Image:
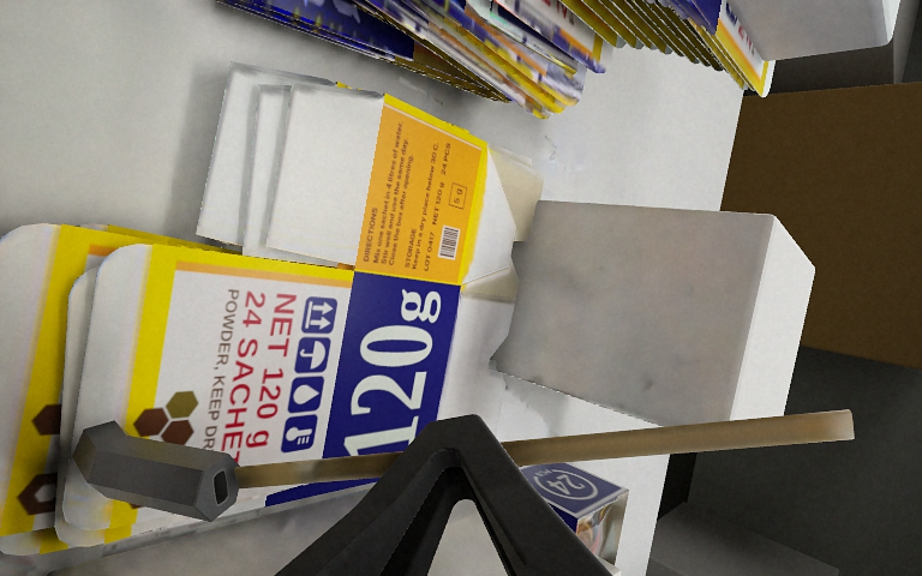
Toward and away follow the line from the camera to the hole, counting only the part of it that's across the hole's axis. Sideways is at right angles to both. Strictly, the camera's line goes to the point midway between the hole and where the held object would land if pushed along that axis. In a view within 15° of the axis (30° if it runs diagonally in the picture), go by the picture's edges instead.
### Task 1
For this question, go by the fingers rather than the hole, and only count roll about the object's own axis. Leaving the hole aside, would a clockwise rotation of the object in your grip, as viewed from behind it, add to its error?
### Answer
Yes

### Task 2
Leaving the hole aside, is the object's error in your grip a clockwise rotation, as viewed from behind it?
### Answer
Yes

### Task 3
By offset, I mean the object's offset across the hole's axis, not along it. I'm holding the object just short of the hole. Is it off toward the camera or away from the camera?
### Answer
It's off away from the camera.

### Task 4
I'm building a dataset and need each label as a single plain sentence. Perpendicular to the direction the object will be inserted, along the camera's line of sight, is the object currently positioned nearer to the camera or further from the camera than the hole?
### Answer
It is positioned further from the camera.

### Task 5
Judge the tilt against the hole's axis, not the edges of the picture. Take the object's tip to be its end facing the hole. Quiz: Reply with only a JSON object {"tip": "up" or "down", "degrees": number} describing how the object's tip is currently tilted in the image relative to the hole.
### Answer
{"tip": "down", "degrees": 12}

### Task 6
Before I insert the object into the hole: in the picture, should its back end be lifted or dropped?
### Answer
Dropped

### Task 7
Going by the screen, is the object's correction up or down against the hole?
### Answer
The correction is down on the screen.
